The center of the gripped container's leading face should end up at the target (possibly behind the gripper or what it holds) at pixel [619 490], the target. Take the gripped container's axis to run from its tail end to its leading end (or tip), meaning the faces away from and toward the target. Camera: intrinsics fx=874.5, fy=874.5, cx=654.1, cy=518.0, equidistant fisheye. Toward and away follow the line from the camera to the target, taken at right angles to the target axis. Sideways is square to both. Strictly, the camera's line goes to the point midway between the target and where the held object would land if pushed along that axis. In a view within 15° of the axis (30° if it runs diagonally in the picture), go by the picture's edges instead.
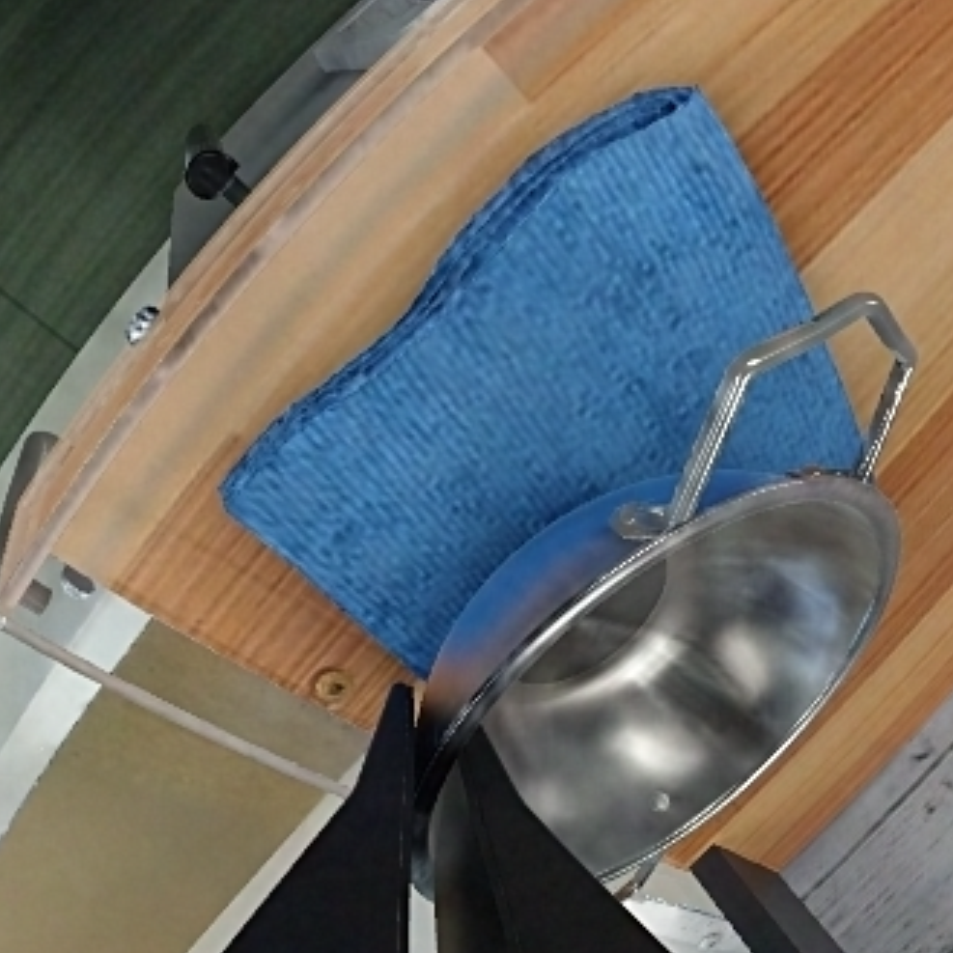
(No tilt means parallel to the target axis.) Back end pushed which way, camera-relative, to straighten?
Toward the camera.
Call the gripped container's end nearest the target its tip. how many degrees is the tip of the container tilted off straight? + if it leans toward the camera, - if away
+14°
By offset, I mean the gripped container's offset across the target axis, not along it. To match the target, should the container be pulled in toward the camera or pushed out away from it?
Pulled in
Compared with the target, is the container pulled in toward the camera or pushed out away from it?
Pushed out
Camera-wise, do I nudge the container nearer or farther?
nearer
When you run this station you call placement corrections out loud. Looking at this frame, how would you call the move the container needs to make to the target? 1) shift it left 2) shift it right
2
